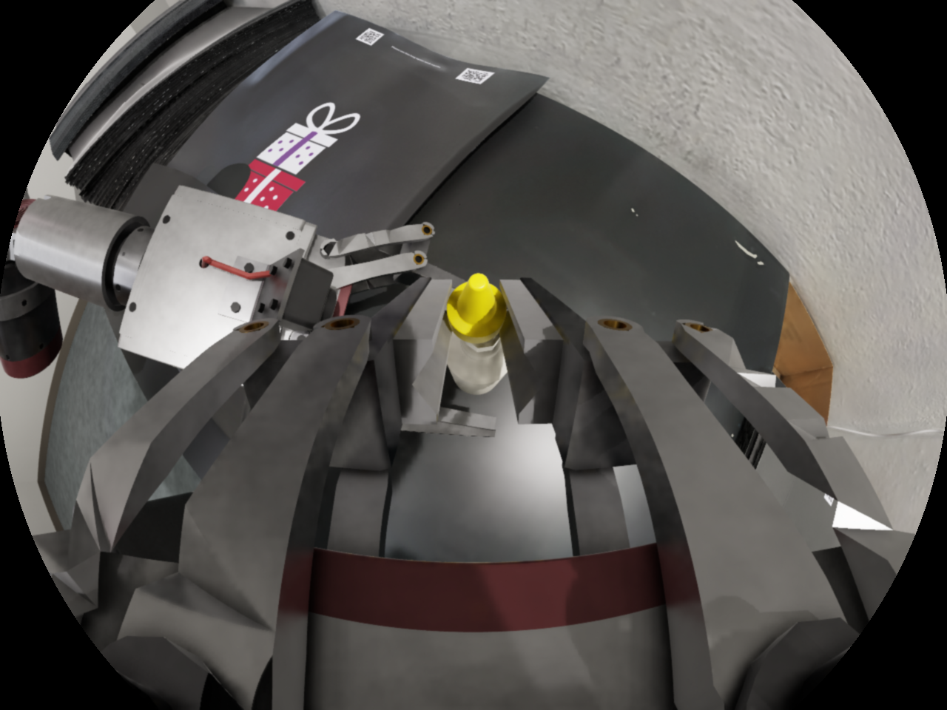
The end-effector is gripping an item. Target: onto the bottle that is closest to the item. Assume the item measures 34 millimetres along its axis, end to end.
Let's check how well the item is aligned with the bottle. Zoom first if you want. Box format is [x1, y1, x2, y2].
[430, 290, 530, 390]
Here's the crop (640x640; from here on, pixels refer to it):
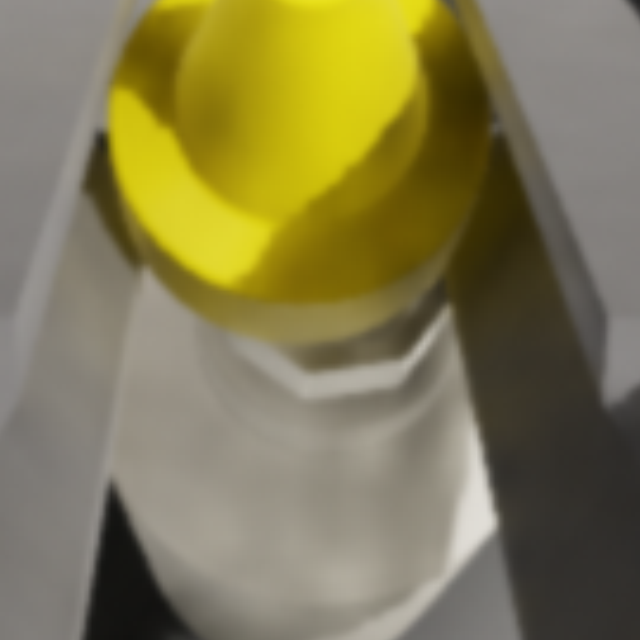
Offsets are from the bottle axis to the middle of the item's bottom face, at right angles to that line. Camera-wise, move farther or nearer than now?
Nearer
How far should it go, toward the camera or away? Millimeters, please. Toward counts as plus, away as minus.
+1.9 mm
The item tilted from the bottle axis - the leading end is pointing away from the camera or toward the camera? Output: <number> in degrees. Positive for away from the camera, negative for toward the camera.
0.3
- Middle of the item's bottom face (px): [295, 174]
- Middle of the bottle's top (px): [338, 250]
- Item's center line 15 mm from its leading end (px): [301, 90]
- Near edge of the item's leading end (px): [275, 346]
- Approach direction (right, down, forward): [-0.01, 0.17, 0.98]
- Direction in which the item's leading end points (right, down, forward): [-0.01, 0.17, 0.99]
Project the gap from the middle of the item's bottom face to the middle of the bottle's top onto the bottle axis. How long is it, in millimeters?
Hard to tell from nearly end-on: probably 6 to 20 mm. A look from the side would settle it.
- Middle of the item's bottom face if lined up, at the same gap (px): [344, 212]
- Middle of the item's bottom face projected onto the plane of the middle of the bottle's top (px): [293, 214]
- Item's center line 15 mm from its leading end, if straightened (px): [302, 89]
